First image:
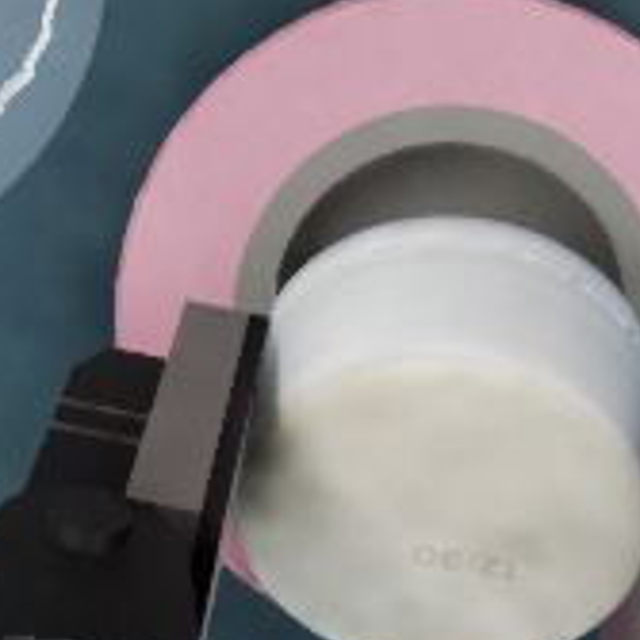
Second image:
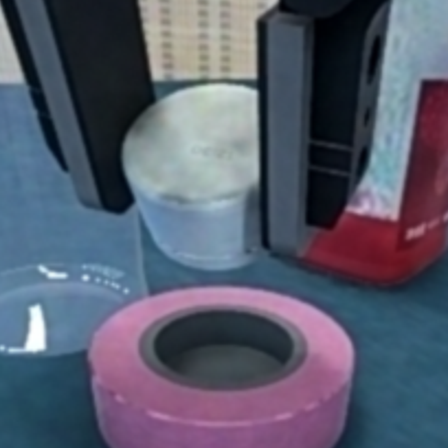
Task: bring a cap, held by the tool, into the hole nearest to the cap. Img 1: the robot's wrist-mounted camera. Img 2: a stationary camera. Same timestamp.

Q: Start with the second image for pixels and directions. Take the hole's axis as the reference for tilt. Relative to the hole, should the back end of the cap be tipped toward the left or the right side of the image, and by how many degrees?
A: Toward the right side, 10 degrees
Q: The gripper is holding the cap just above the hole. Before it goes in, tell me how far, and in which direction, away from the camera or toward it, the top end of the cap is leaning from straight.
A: 28 degrees, toward the camera
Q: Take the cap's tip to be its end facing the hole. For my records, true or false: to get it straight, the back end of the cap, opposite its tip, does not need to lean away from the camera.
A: False
